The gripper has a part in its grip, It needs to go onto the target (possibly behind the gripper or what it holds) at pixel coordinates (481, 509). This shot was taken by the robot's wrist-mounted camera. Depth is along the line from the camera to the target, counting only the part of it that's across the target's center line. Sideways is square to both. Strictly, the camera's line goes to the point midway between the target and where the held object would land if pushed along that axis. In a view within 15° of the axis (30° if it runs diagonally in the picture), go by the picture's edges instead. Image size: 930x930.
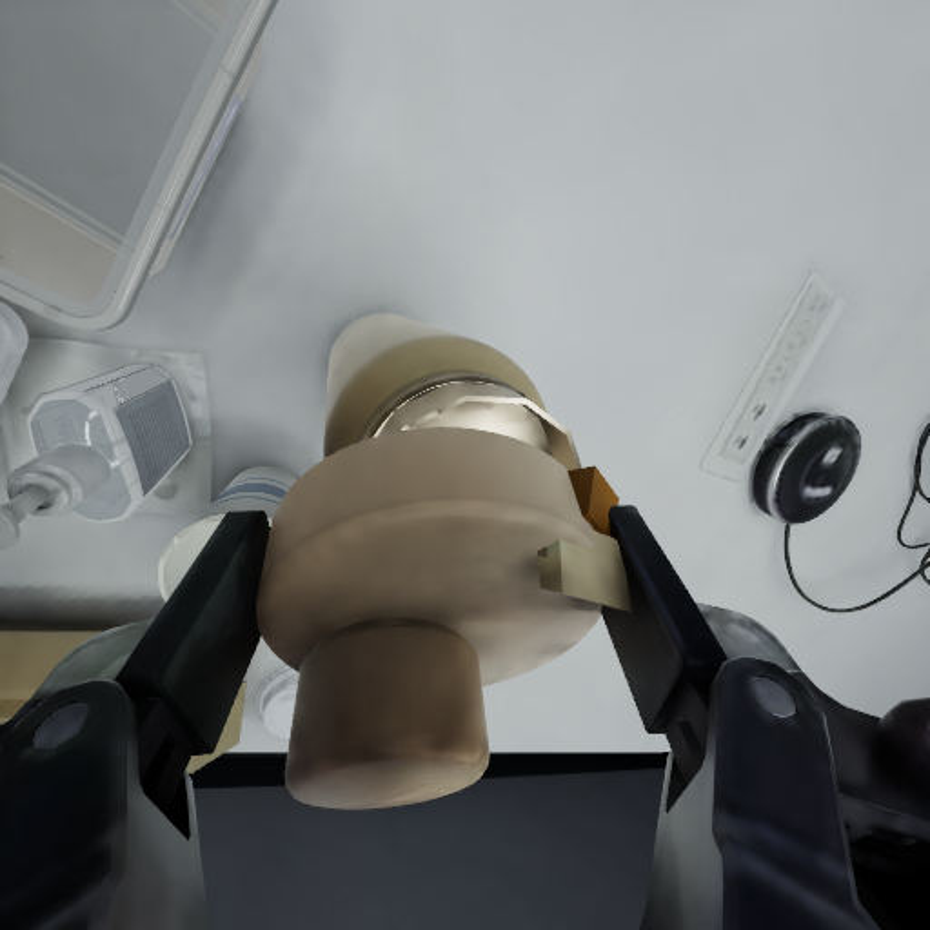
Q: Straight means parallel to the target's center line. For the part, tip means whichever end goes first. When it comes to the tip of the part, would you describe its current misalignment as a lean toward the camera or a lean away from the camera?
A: Toward
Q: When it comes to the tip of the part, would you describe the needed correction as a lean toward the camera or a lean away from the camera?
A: Away
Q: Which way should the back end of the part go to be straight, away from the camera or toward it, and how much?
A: Toward the camera, 14 degrees.
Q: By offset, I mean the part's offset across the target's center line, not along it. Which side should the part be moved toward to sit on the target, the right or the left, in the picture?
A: right
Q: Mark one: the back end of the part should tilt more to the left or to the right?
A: right
